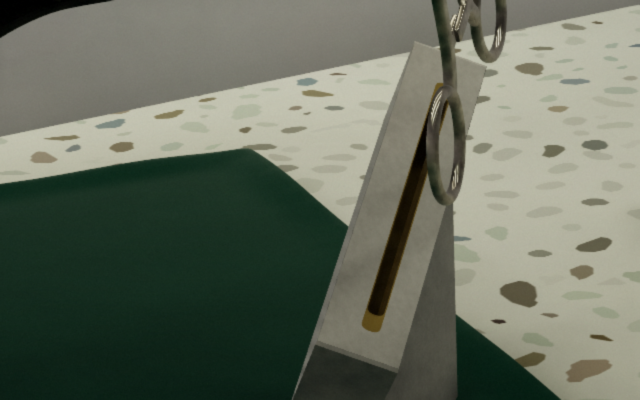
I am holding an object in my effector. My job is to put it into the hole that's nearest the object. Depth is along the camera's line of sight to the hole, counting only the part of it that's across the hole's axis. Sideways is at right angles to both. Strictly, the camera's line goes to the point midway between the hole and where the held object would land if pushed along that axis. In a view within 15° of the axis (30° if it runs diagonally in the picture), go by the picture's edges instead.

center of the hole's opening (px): [409, 200]
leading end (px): [478, 117]
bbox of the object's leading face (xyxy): [448, 35, 504, 207]
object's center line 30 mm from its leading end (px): [456, 26]
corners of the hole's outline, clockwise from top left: [433, 94], [448, 99], [382, 317], [366, 311]
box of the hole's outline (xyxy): [366, 94, 448, 317]
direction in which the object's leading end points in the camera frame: [0.23, 0.69, 0.69]
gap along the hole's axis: 43.6 mm
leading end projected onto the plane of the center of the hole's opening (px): [434, 209]
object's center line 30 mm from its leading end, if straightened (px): [512, 44]

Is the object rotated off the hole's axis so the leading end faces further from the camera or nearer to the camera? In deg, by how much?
nearer, 2.4 deg

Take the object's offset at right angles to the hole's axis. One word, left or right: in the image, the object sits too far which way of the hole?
right

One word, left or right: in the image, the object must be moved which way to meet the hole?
left

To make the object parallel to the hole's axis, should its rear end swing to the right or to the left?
right

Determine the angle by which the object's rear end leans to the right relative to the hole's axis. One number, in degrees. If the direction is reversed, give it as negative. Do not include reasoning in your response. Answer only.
-27.3
